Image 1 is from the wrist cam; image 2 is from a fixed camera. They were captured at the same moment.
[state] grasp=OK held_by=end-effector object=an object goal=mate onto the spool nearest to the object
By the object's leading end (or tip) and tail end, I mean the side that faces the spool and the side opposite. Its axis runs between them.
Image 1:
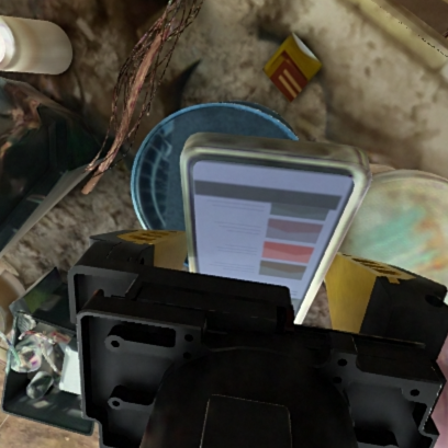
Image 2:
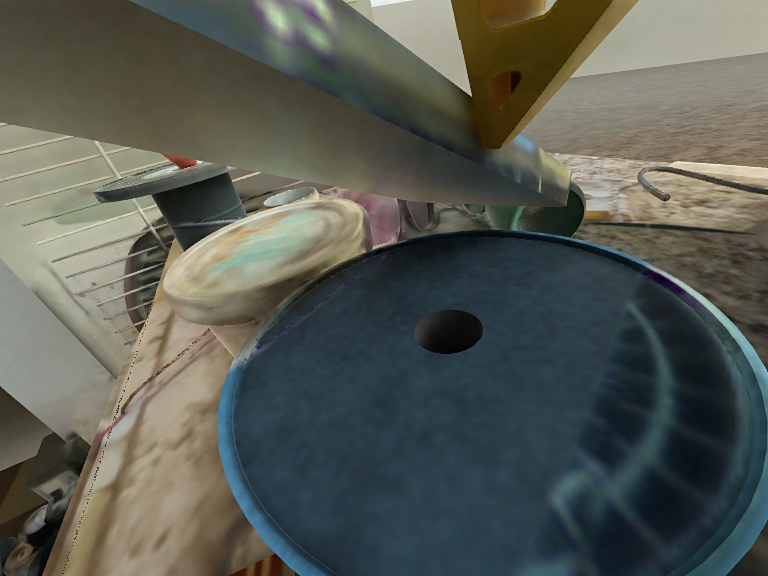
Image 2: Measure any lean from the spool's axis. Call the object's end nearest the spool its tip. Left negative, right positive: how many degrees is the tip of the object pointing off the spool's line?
-16°
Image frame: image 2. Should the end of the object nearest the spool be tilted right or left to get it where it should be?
right
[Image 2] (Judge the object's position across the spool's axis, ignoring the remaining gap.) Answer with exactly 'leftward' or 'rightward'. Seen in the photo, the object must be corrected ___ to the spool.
rightward
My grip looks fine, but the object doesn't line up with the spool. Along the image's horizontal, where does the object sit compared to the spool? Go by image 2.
To the left of it.
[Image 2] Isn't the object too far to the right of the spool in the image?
No
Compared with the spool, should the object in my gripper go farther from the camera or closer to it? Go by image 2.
It should go closer to the camera.
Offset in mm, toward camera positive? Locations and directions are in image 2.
-29.0 mm
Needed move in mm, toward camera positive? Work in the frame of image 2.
29.0 mm
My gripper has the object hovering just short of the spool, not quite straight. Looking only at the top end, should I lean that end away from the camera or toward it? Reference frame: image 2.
Toward the camera.
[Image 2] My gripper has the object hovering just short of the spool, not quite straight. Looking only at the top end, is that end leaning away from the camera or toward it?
Away from the camera.
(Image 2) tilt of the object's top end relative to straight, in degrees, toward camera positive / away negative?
-21°
